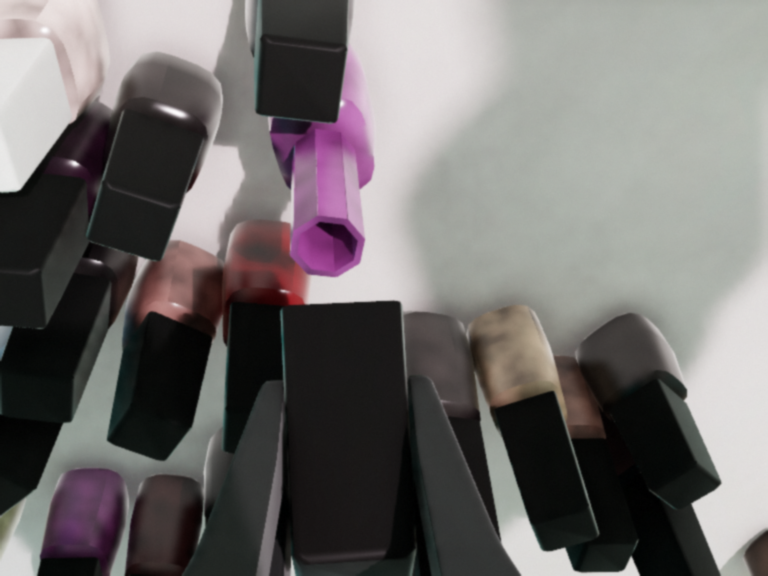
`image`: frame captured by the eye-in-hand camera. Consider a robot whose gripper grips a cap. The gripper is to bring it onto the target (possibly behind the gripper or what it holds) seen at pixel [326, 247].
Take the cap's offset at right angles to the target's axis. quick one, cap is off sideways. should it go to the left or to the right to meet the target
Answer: to the left
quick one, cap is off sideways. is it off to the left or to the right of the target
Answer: to the right
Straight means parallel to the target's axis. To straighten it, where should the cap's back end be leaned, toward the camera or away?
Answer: It should be leaned toward the camera.
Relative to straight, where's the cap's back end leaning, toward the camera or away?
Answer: It's leaning away from the camera.
